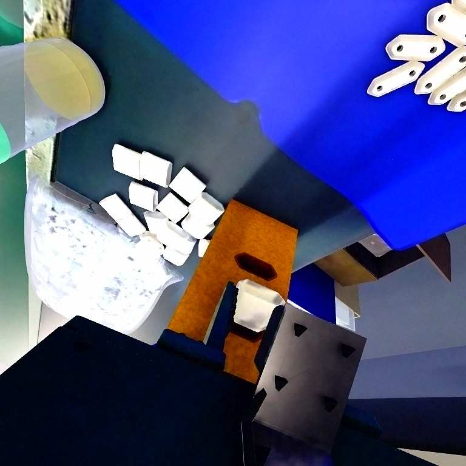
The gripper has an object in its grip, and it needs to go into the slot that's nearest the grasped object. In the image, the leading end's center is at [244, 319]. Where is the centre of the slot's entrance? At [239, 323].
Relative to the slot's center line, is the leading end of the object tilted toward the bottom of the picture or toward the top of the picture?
down
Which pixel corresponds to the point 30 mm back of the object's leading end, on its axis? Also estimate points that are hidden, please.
[261, 293]
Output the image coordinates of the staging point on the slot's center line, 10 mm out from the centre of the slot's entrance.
[244, 318]
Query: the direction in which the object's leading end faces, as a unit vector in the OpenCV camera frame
[-0.37, 0.77, 0.52]
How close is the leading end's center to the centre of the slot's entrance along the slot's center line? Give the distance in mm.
9.7 mm
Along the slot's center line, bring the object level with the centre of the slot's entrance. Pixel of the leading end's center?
[239, 323]
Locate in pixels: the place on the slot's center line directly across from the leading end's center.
[244, 318]
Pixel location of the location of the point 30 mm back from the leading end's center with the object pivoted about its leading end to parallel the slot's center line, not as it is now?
[260, 302]
